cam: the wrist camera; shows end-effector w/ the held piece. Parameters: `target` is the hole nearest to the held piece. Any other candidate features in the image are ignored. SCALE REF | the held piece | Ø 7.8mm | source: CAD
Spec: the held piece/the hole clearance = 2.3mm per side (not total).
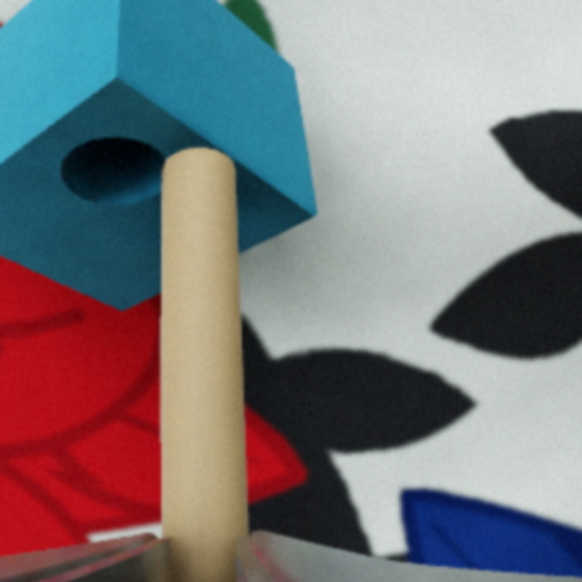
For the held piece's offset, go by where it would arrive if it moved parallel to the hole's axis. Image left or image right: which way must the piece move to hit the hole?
Image left
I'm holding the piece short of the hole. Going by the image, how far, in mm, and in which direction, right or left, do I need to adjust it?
9.1 mm, left
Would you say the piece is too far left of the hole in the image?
No
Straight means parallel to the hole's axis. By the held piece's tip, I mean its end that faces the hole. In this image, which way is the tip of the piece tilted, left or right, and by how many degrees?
Right, 1.6 degrees
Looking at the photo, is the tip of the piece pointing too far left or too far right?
It's pointing too far right.
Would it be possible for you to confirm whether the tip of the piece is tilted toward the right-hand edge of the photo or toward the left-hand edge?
It is tilted toward the right-hand edge.
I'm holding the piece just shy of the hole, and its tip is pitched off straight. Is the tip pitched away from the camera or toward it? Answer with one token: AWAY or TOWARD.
TOWARD
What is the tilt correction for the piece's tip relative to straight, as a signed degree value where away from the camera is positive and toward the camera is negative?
+6.2°
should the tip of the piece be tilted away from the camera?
yes
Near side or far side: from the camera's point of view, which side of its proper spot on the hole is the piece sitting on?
Near side
